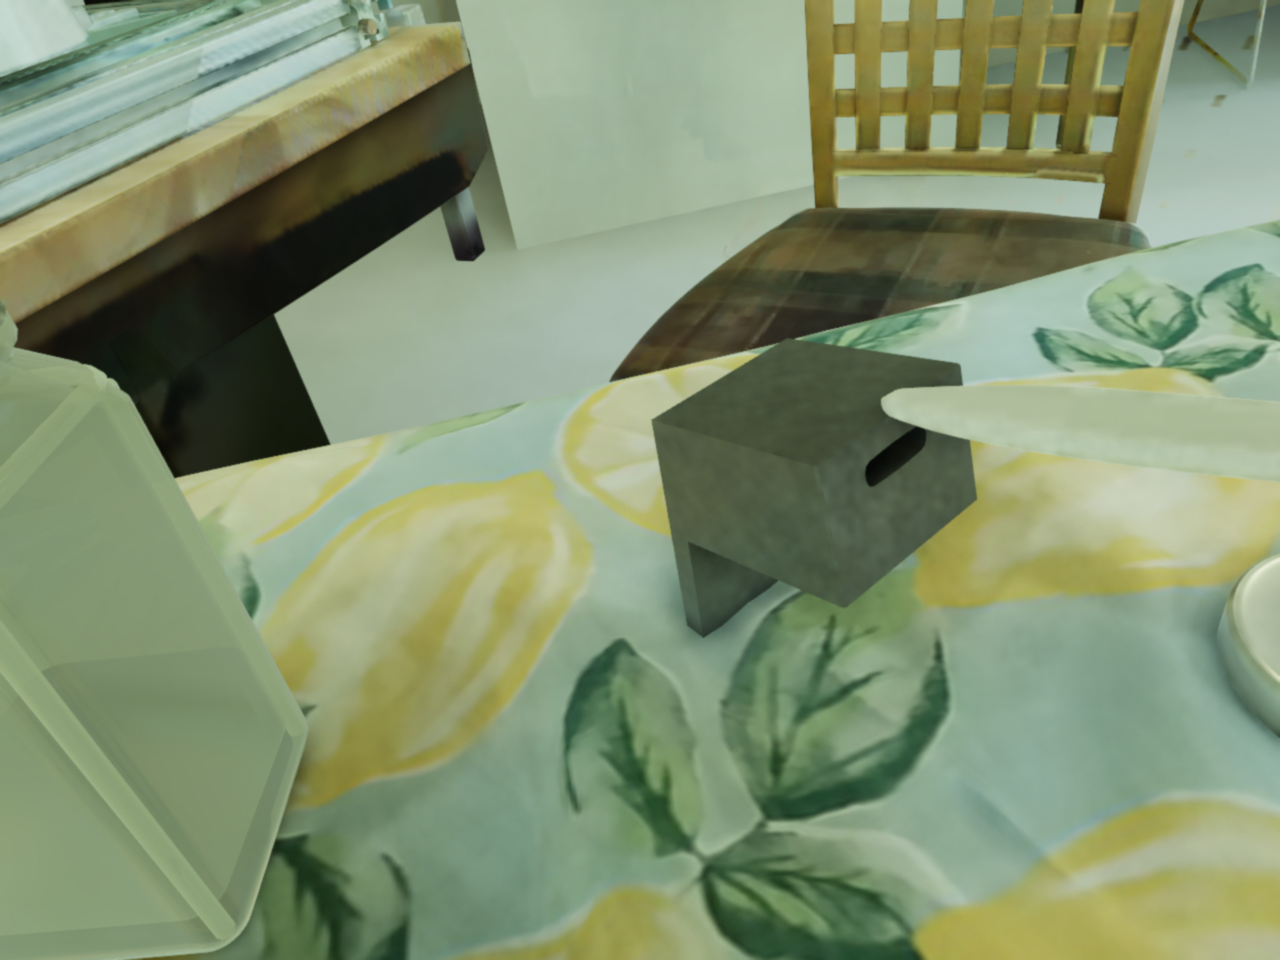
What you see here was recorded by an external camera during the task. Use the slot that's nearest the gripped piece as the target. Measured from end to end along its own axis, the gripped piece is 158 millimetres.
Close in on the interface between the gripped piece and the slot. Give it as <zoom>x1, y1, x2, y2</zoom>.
<zoom>730, 140, 1280, 690</zoom>
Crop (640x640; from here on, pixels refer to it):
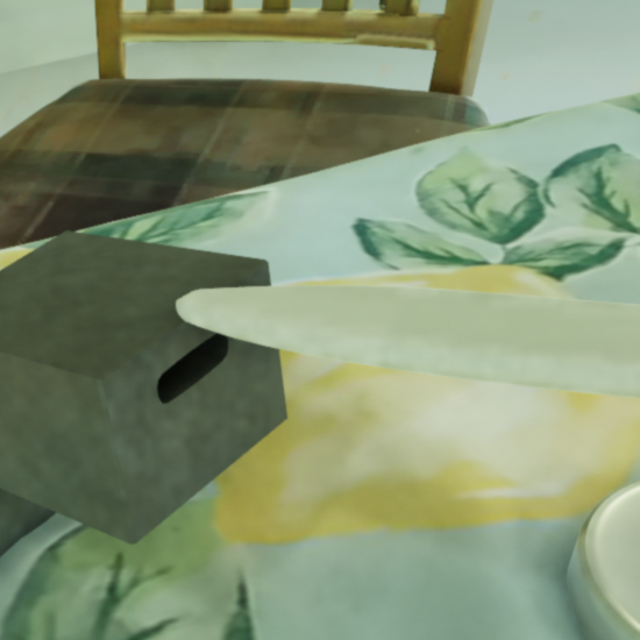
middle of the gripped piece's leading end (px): (178, 303)
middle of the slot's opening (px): (193, 366)
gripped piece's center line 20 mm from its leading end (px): (349, 322)
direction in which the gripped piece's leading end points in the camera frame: [-0.66, -0.16, 0.73]
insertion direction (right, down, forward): [-0.60, -0.22, 0.77]
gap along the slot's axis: 1.1 mm
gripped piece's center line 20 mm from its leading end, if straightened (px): (339, 335)
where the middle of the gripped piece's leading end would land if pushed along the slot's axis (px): (170, 302)

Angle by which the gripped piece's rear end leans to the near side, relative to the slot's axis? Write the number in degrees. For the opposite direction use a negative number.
-4

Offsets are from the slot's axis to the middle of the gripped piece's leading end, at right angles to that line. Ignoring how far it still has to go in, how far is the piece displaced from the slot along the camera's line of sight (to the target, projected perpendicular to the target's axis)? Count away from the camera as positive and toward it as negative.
-7.2 mm

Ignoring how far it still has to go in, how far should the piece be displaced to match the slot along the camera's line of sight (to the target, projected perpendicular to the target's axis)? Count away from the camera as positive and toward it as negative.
+7.2 mm
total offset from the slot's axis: 9.9 mm
